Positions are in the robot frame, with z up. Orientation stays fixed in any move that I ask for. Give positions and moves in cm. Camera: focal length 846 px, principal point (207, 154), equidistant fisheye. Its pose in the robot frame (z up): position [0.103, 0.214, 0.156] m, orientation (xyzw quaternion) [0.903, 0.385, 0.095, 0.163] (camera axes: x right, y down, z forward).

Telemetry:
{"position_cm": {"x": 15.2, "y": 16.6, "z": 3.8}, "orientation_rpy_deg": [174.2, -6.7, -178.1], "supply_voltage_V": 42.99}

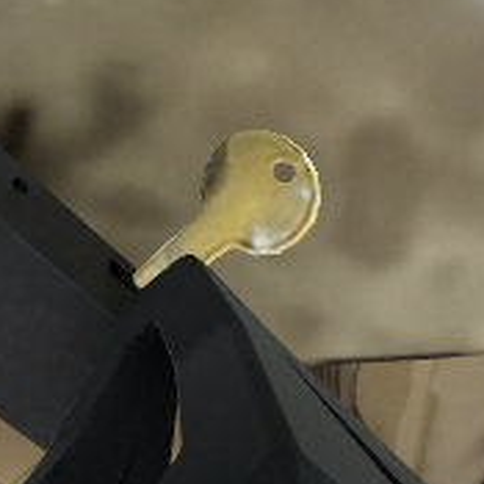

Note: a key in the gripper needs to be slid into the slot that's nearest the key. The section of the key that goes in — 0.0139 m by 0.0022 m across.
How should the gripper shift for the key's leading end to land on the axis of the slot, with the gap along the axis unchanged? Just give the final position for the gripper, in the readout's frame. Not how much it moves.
{"x": 15.4, "y": 16.7, "z": 3.3}
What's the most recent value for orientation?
[174.2, -6.7, -178.1]
